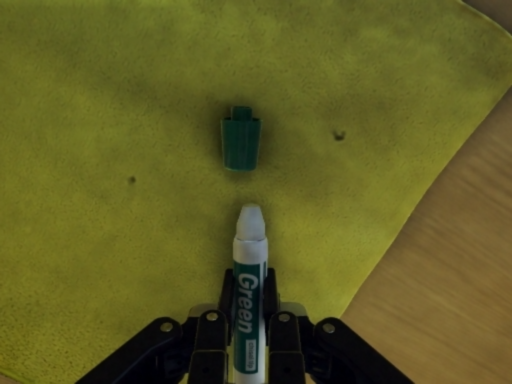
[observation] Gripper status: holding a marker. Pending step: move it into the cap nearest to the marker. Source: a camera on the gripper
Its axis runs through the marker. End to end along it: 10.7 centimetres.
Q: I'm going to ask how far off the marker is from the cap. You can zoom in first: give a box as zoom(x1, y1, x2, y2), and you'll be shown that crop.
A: zoom(170, 150, 330, 310)
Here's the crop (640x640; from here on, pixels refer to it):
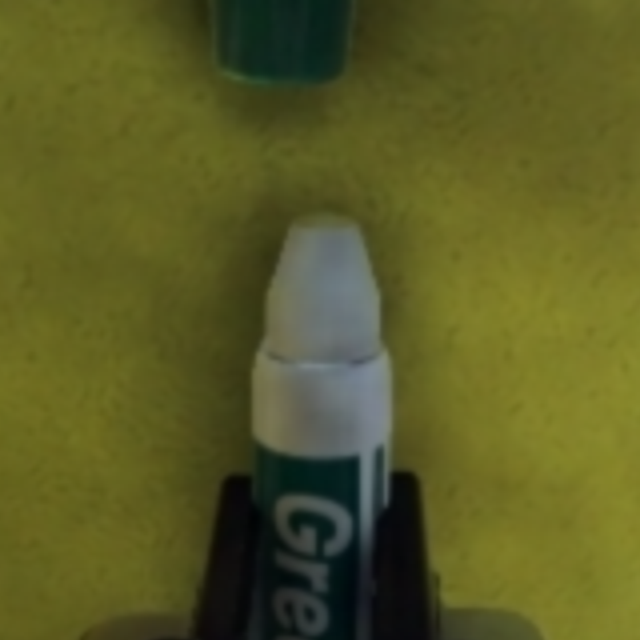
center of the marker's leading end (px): (324, 221)
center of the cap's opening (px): (280, 68)
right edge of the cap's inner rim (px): (342, 70)
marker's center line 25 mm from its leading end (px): (321, 409)
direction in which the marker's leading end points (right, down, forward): [0.02, -0.98, -0.21]
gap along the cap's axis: 19.6 mm
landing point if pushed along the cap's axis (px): (330, 69)
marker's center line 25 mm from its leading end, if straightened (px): (316, 399)
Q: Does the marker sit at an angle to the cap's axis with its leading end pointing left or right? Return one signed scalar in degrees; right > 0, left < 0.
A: -1
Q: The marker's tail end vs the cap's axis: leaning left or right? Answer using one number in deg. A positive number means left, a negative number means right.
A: -1
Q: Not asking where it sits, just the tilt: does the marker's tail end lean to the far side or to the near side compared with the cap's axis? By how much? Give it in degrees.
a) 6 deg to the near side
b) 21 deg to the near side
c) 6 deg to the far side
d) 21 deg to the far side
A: a
